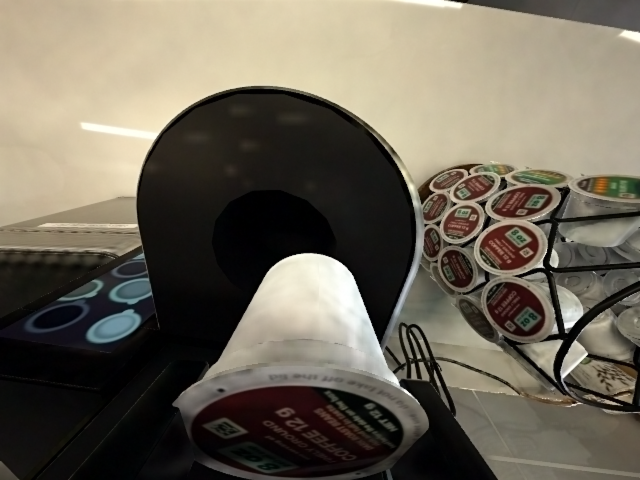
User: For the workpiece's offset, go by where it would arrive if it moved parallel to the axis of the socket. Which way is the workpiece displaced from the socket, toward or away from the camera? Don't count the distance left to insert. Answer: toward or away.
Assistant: away
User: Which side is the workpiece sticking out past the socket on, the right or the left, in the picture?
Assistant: right
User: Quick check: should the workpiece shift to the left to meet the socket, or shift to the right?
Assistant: It should shift to the left.
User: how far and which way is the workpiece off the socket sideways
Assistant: 18.3 mm right
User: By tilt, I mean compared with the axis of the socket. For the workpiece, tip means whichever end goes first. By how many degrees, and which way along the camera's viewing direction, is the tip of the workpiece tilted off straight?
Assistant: 3° toward the camera
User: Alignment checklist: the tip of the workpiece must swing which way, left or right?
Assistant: right
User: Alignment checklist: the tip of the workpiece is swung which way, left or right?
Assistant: left
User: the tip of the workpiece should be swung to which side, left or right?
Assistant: right
